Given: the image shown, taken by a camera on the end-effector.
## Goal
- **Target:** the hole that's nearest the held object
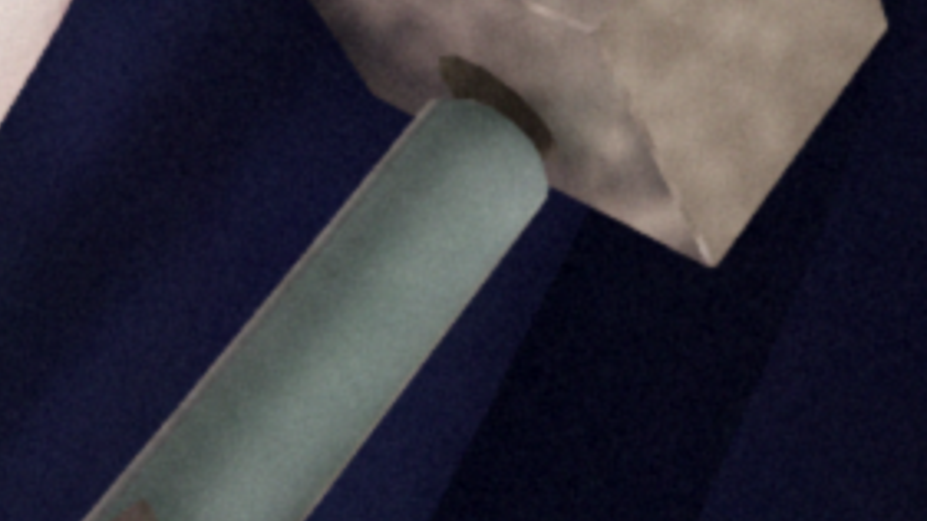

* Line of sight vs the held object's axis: 71°
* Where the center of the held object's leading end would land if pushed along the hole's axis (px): (512, 118)
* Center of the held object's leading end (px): (501, 133)
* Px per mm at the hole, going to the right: 8.3
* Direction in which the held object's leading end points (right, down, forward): [0.62, -0.68, 0.39]
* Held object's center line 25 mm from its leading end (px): (370, 297)
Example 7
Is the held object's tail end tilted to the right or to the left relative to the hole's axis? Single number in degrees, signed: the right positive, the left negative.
1
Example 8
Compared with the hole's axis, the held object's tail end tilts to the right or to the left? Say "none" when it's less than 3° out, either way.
none
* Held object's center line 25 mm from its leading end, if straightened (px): (367, 295)
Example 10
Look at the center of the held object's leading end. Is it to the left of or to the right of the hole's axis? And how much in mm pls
2.3 mm right
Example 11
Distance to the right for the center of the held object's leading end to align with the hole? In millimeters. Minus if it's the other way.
-2.3
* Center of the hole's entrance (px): (497, 108)
